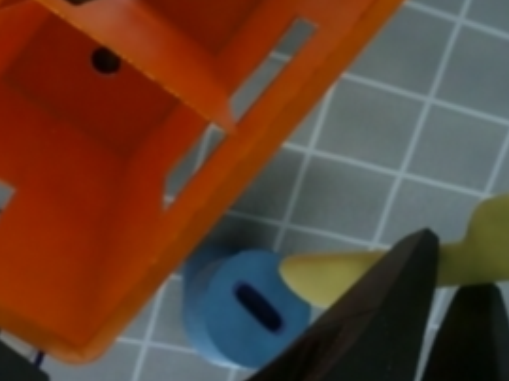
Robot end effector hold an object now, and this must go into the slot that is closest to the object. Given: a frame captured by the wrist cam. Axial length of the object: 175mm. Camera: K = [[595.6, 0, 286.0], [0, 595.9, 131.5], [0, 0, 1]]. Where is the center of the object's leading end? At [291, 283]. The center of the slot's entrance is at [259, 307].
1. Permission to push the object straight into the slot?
No. Swing the object's back end 3° nearer to the camera, pivoting on its leading end. Move the object 6.7 mm toward the bottom of the picture and 2.2 mm nearer to the camera. Then slide it straight in.
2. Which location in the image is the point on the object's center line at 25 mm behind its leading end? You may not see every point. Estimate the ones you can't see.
[325, 279]
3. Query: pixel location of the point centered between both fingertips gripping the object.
[457, 262]
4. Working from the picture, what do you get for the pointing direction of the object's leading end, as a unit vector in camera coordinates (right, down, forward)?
[-0.44, 0.28, 0.86]
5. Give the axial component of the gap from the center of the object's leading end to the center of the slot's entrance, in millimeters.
30.2 mm
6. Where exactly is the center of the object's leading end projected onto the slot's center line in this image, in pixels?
[289, 303]
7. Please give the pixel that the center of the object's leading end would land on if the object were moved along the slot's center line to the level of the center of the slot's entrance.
[262, 289]
